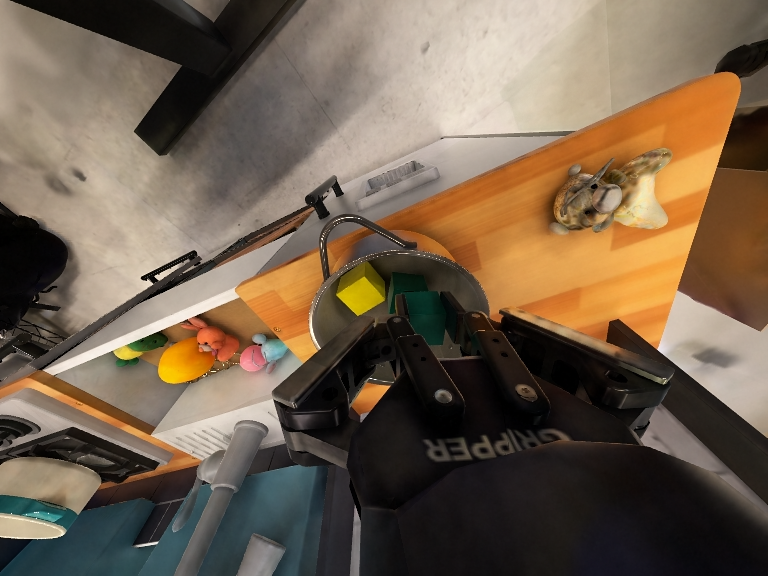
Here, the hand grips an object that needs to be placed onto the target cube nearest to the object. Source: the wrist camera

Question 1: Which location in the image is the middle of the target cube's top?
(408, 305)

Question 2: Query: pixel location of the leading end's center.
(417, 306)

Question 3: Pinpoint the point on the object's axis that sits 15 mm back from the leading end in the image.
(421, 318)

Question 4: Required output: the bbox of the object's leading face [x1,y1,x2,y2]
[399, 290, 437, 321]

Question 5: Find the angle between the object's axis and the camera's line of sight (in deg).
37

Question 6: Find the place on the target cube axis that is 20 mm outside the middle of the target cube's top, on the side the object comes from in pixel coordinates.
(411, 321)

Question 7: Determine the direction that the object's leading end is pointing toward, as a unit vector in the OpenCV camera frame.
[-0.04, -0.51, 0.86]

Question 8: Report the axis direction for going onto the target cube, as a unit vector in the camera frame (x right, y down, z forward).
[-0.02, -0.54, 0.84]

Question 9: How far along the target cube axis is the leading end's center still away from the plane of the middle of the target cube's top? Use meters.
0.0044 m

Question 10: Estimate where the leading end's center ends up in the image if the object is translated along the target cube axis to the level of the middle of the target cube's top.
(417, 303)

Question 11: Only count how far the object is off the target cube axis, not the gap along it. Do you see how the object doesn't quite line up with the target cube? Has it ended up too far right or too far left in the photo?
It's ended up too far right.

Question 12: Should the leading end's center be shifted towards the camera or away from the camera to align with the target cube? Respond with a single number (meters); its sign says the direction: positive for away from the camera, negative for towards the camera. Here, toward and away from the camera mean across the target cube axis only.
0.0006

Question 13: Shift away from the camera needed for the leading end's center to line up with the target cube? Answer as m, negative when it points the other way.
0.0006

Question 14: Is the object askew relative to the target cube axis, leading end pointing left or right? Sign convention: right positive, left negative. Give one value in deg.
-2

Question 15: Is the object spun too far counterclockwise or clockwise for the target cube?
Counterclockwise

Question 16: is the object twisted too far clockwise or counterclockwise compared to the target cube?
counterclockwise

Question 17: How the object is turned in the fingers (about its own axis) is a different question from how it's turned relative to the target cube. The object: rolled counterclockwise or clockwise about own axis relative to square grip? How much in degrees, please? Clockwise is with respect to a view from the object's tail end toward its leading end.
1° clockwise

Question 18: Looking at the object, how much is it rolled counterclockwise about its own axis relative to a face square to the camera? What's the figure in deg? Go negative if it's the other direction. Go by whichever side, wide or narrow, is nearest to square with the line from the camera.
-17

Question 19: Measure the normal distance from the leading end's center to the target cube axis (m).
0.0073
